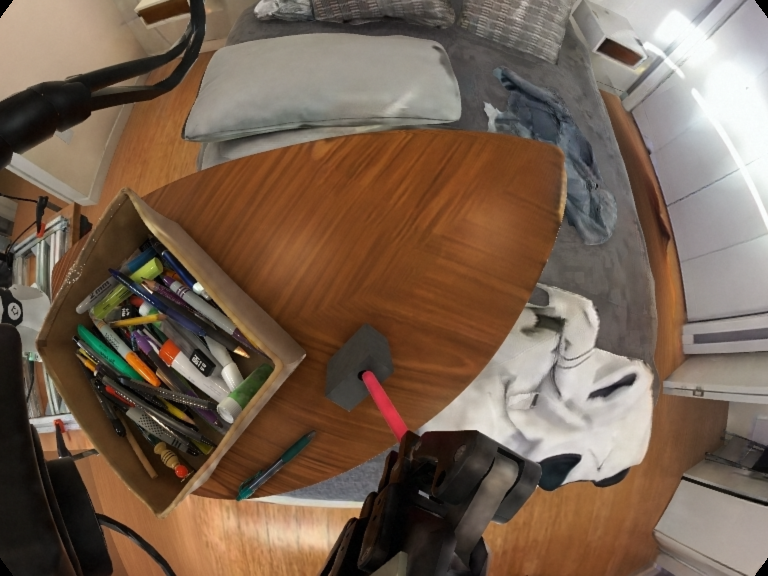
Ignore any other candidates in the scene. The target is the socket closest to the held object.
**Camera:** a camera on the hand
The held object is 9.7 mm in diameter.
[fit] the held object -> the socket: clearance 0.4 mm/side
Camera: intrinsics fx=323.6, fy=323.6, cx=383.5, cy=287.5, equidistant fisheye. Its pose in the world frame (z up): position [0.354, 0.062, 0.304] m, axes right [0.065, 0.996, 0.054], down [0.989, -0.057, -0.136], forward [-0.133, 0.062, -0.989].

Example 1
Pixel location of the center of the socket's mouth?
[364, 375]
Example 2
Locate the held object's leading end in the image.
[366, 374]
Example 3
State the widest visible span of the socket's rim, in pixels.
13 px
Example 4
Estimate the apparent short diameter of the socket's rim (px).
11 px
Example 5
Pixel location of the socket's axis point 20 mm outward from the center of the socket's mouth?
[365, 391]
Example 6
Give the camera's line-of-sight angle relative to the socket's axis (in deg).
37 degrees
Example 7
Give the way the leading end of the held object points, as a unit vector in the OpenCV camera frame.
[-0.40, -0.43, 0.81]
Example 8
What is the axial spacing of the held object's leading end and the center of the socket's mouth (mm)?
3 mm
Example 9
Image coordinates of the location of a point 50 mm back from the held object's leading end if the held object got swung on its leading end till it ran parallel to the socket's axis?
[370, 419]
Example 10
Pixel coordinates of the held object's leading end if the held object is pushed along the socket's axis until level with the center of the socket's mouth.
[366, 371]
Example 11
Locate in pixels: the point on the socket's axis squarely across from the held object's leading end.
[364, 378]
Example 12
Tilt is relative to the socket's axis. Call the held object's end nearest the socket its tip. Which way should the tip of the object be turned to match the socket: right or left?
Right
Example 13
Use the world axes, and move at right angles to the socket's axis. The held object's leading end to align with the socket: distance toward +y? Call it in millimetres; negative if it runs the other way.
-2
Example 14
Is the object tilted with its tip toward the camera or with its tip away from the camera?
It's tilted 6° with its tip toward the camera.
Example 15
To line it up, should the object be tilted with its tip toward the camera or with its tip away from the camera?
Tilt it 6° with its tip away from the camera.
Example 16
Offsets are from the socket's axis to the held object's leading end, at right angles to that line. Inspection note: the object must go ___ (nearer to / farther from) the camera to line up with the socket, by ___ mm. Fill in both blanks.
Farther from, 4 mm
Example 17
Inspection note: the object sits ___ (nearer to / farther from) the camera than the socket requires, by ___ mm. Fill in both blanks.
Nearer to, 4 mm
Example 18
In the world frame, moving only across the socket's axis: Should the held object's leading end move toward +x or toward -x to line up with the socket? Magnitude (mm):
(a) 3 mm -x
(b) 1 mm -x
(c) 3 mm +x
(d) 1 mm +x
c
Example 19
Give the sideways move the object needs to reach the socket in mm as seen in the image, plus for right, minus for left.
-2 mm
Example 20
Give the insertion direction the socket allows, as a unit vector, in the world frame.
[-0.49, -0.02, -0.87]
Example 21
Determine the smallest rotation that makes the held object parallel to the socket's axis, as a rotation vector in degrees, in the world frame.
[16, -6, -9]
